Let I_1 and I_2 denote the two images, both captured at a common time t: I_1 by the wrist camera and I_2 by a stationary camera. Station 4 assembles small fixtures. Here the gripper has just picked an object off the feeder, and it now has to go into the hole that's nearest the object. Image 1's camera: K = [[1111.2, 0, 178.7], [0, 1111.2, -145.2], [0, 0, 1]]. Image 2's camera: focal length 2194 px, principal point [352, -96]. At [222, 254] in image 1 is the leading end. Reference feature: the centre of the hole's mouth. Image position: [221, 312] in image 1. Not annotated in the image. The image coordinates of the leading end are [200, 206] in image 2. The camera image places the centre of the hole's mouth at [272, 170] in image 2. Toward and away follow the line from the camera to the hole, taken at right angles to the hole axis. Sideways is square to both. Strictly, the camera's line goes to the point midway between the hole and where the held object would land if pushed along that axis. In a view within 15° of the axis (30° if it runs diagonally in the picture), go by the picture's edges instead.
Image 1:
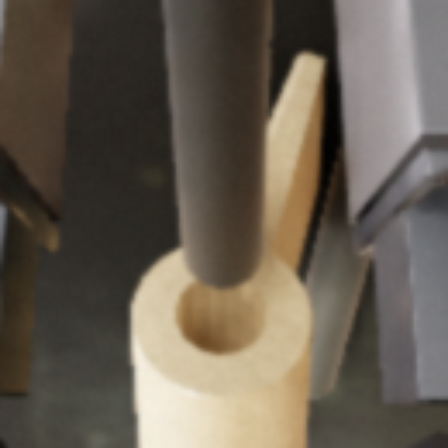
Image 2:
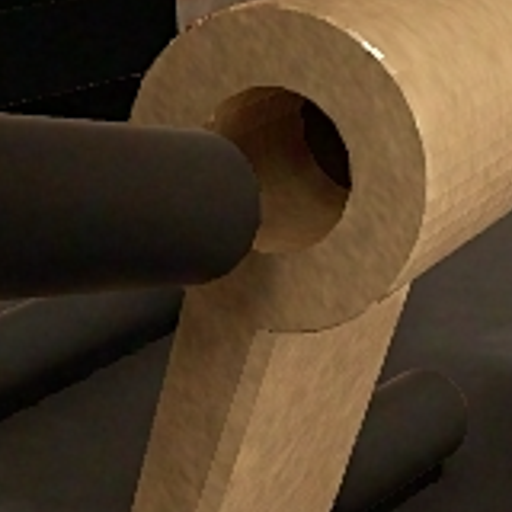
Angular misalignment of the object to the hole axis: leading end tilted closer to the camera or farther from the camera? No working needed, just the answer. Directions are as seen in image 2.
Farther

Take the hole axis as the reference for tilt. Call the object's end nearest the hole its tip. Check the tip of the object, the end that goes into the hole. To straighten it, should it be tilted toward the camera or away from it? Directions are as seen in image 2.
Toward the camera

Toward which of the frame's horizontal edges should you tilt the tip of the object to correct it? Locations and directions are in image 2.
Toward the top edge

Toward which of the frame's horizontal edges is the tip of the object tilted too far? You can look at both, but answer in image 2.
Toward the bottom edge
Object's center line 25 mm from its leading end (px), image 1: [220, 175]
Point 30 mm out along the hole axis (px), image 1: [220, 190]
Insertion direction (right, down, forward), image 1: [0.02, 0.85, 0.52]
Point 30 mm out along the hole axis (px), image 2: [118, 245]
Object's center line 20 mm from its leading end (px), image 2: [92, 206]
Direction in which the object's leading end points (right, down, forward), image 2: [0.36, 0.13, 0.93]
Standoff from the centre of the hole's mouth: 14.6 mm
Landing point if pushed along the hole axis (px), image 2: [269, 172]
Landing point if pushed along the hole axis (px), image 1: [223, 311]
